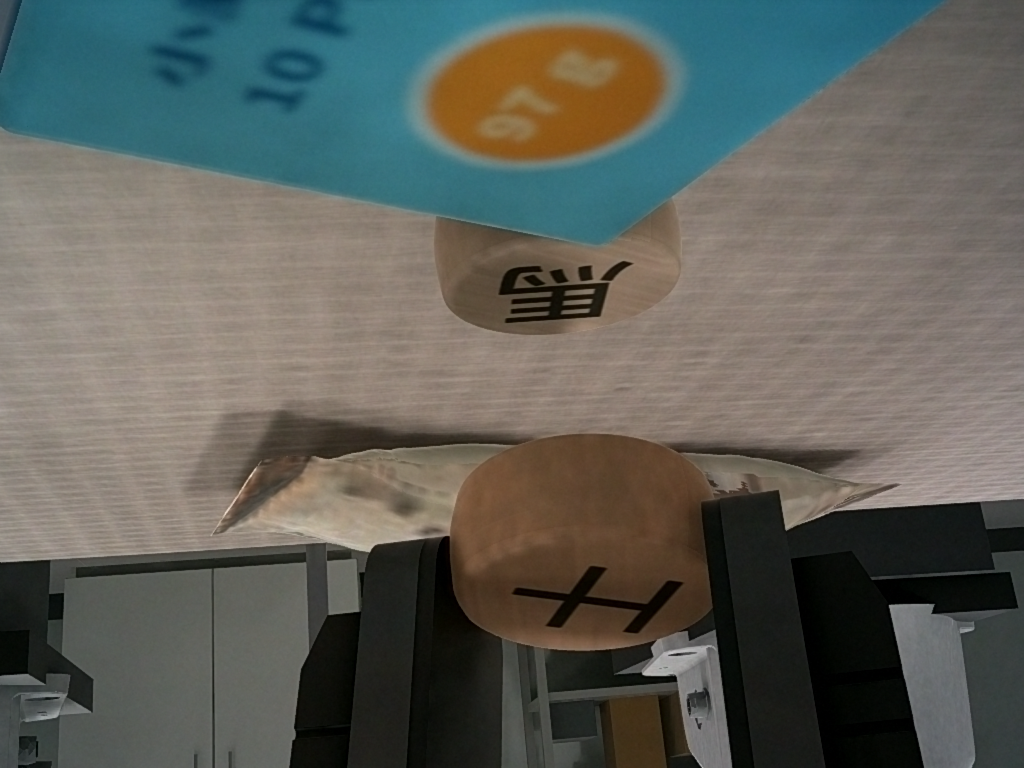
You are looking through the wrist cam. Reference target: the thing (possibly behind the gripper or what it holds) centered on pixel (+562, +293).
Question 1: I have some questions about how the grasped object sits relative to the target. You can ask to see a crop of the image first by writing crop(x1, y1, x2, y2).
crop(280, 150, 850, 720)
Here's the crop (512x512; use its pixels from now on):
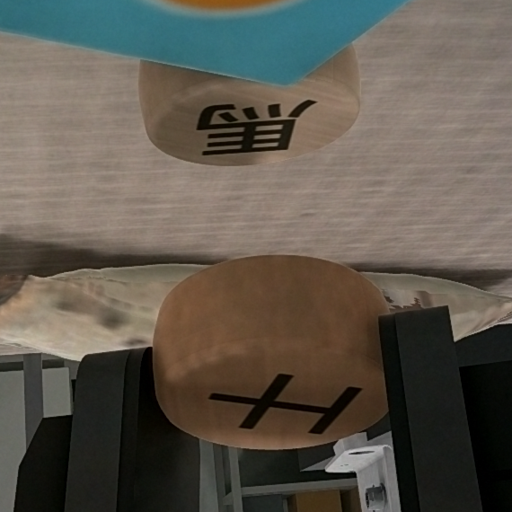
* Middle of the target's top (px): [253, 128]
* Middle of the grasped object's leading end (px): [272, 313]
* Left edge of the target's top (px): [145, 140]
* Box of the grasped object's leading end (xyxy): [157, 249, 388, 367]
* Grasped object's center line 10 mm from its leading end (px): [276, 399]
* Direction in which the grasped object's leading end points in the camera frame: [0.00, -0.81, 0.59]
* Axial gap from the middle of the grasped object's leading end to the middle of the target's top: 21.5 mm
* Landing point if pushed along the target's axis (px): [252, 128]
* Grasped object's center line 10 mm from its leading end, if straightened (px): [283, 407]
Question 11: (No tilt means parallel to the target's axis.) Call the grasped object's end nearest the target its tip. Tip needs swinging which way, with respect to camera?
Toward the camera.
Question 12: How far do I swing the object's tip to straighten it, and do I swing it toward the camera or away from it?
17°, toward the camera
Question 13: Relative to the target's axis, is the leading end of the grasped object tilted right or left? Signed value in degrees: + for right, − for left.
3
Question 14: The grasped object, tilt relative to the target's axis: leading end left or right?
Right
